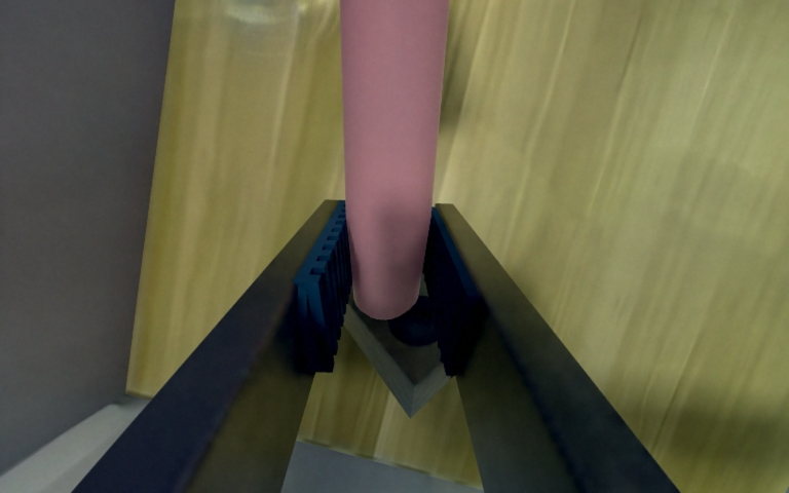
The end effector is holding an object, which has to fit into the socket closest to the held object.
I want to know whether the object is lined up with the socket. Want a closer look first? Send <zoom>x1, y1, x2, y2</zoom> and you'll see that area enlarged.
<zoom>120, 0, 600, 480</zoom>
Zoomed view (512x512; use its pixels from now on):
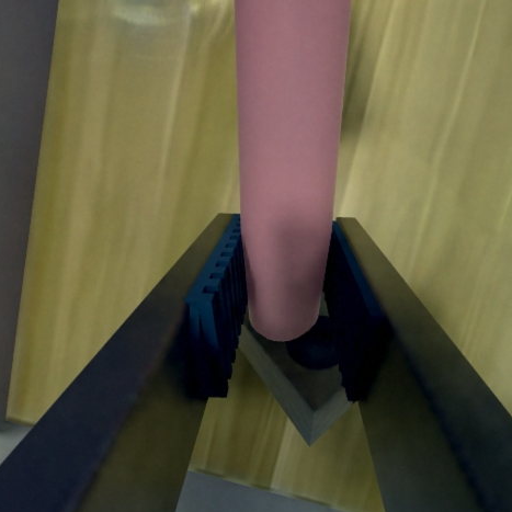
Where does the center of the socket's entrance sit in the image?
(318, 339)
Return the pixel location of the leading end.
(284, 319)
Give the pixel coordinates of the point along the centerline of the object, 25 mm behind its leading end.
(285, 259)
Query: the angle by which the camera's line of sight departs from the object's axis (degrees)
41
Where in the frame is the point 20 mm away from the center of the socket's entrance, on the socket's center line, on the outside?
(322, 301)
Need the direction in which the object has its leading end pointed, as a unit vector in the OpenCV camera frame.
[-0.03, 0.81, 0.58]
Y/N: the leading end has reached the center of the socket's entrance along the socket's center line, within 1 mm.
no
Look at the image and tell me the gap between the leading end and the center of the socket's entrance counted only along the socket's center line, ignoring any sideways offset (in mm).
12.7
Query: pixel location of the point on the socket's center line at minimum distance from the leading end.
(321, 316)
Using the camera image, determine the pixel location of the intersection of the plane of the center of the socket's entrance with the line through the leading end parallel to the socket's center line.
(284, 342)
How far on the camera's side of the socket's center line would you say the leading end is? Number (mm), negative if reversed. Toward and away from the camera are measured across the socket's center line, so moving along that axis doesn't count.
2.4
